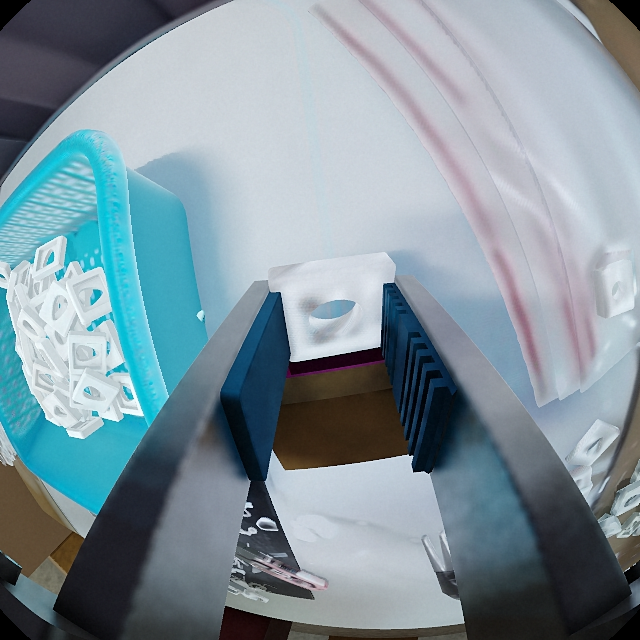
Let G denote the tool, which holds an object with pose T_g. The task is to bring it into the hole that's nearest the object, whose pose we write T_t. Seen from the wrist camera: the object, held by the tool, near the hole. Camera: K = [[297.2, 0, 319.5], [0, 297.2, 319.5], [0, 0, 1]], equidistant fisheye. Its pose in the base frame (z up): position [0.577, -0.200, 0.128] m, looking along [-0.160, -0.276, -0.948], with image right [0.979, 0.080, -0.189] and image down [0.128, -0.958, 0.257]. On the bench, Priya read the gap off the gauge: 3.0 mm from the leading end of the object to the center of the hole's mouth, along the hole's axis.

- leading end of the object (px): (335, 348)
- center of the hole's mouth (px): (337, 354)
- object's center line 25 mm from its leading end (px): (332, 279)
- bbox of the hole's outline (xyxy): [279, 333, 399, 376]
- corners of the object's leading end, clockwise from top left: (287, 348), (377, 333), (384, 347), (289, 364)
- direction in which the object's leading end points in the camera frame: [0.06, 0.78, 0.62]
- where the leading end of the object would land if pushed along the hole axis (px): (337, 355)
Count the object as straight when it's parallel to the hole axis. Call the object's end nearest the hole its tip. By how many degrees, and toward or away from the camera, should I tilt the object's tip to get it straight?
8 degrees, toward the camera.
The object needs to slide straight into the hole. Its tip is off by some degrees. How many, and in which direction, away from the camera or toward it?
8 degrees, away from the camera.
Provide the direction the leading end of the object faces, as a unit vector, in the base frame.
[0.06, -0.91, -0.40]
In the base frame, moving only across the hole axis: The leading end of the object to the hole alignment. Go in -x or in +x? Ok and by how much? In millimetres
0.0 mm
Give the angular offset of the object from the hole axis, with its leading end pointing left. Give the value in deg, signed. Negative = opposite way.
7
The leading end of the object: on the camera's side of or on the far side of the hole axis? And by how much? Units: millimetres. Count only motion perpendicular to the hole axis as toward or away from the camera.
camera's side, 0.4 mm
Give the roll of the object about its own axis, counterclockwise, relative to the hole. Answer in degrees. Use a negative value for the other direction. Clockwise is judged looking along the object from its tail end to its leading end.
9
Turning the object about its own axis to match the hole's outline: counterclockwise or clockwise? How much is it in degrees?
clockwise, 9°
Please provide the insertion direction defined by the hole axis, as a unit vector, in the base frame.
[0.22, -0.92, -0.31]
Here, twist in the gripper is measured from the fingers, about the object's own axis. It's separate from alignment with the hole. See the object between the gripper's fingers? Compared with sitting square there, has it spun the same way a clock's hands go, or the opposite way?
It has spun the opposite way to a clock's hands, by 11°.
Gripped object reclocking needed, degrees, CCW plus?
-11°
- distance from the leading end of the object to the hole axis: 0.4 mm
